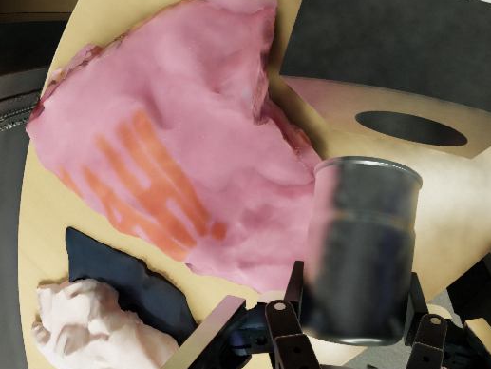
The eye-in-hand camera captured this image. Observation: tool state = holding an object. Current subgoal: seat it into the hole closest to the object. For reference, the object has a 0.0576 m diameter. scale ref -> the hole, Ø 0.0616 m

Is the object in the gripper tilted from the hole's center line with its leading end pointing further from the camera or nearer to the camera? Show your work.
If it were straight, the object would be seen about 87° from end-on
It's seen about 70° from end-on
Its tail end leans 87 - 70 = 17° nearer to the camera, so its leading end points further from the camera
=> Further
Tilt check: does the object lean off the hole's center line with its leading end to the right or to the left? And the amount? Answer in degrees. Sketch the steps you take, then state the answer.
Leading end at (368, 178)
50 mm back along its center line: (357, 272)
If it were straight, that would be at (348, 268)
The difference has a component of 9.9 px to the right
At about 1.9 px/mm, that's 9.9 / 1.9 = 5.2 mm
Its tail end leans asin(5.2 / 50) = 6° that way, so its leading end points to the left
=> Left, 6°
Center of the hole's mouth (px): (411, 130)
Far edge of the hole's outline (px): (406, 140)
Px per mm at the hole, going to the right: 1.9
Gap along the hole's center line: 30.7 mm
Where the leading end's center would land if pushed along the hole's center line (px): (380, 123)
